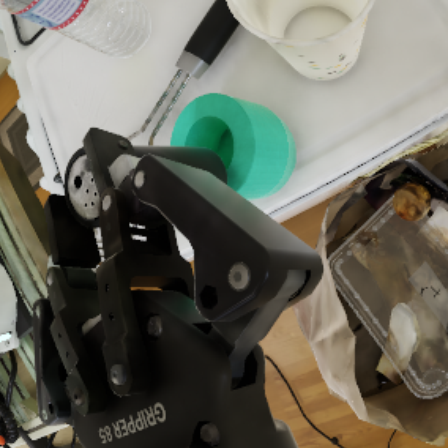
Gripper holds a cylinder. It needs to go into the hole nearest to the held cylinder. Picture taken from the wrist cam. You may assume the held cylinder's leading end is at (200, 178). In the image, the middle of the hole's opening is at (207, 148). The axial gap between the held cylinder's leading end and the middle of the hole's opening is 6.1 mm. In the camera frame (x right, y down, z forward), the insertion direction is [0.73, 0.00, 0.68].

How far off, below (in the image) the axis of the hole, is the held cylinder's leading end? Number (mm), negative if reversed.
19.8
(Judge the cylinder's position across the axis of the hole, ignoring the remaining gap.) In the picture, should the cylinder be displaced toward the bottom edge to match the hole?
No
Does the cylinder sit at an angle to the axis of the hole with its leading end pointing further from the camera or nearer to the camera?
Further
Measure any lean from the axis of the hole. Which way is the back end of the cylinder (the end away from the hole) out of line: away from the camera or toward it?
Toward it
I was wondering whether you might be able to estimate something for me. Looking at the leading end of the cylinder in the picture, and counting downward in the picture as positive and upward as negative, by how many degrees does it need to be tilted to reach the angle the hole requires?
+2°
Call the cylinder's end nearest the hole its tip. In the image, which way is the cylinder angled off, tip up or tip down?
Tip up
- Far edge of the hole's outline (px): (184, 148)
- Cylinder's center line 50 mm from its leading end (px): (149, 182)
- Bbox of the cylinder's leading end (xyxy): [175, 146, 228, 210]
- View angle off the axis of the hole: 40°
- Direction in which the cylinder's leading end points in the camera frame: [0.63, -0.04, 0.77]
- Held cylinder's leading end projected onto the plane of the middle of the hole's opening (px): (207, 178)
